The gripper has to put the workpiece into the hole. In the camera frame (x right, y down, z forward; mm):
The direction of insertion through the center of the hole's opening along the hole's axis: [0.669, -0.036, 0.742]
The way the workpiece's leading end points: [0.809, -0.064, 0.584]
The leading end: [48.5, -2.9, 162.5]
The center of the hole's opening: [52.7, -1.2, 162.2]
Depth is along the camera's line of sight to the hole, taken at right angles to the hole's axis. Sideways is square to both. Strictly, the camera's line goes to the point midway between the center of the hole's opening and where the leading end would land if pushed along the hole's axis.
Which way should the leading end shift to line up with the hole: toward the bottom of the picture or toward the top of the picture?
down
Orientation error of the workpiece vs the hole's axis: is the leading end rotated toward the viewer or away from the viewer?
toward
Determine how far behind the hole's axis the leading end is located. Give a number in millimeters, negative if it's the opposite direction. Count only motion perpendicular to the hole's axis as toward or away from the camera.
3
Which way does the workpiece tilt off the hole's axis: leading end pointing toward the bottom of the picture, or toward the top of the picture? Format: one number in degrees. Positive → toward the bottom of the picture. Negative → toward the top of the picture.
-1
